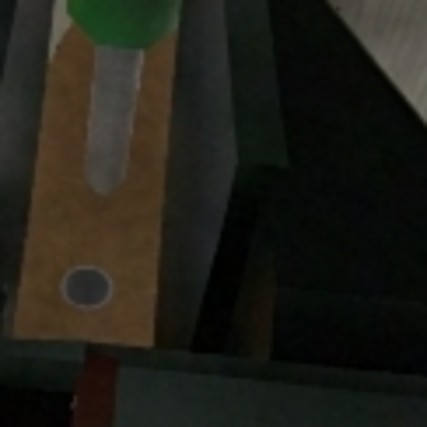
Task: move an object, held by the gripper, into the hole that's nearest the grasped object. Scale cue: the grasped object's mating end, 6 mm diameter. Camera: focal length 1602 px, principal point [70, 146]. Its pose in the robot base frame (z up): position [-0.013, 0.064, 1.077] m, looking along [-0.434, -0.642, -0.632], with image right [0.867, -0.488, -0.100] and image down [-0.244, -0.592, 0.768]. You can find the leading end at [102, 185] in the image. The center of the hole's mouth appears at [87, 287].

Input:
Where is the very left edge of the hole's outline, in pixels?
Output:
[64, 284]

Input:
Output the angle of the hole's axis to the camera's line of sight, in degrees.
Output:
34 degrees

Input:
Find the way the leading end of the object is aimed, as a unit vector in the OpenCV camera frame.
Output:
[-0.04, 0.48, 0.87]

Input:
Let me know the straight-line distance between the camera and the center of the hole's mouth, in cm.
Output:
24.5 cm

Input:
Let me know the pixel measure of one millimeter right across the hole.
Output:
6.6

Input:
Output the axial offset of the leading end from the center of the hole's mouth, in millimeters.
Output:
17 mm

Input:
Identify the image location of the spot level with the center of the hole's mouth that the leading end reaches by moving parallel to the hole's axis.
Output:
[94, 252]

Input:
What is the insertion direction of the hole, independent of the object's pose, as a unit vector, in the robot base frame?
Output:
[-0.54, -0.84, 0.00]

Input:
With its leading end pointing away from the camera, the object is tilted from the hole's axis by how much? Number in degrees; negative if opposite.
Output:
10

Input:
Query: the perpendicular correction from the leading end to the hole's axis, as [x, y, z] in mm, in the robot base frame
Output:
[-0.4, 0.3, 6.6]

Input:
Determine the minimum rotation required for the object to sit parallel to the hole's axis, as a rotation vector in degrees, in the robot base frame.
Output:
[-9, 6, 0]

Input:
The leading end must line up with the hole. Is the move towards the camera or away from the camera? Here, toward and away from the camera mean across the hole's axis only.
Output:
towards

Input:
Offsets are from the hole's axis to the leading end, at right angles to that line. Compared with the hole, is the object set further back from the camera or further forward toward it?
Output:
Further back

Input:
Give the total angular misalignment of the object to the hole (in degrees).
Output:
10 degrees
